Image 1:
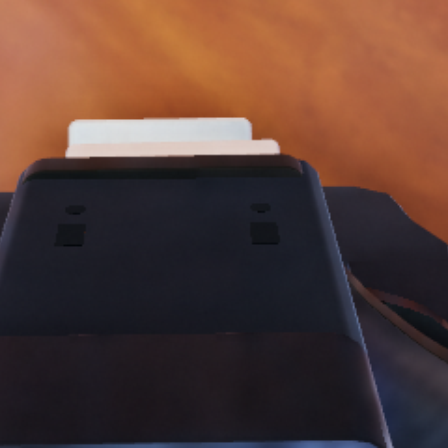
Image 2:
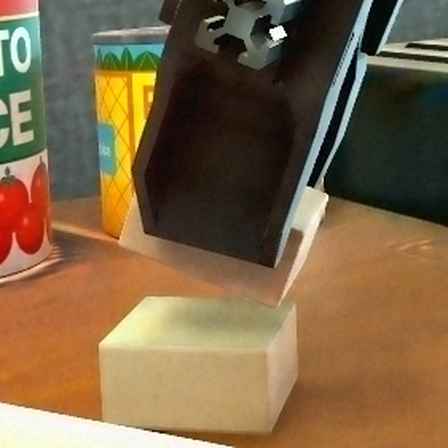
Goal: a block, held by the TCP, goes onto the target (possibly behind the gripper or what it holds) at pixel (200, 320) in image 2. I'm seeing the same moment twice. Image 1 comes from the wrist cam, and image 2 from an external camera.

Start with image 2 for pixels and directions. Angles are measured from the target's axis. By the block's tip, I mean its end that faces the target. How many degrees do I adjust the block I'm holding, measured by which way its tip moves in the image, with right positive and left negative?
21.0°
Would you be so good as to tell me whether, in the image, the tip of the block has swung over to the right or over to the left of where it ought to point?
It has swung 21.0° over to the left.
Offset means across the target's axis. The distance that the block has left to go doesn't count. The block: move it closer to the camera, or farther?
Closer
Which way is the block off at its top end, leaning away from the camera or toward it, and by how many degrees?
Toward the camera, 5.3°
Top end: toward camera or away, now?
toward
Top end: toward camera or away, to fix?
away
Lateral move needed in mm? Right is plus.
-3.1 mm
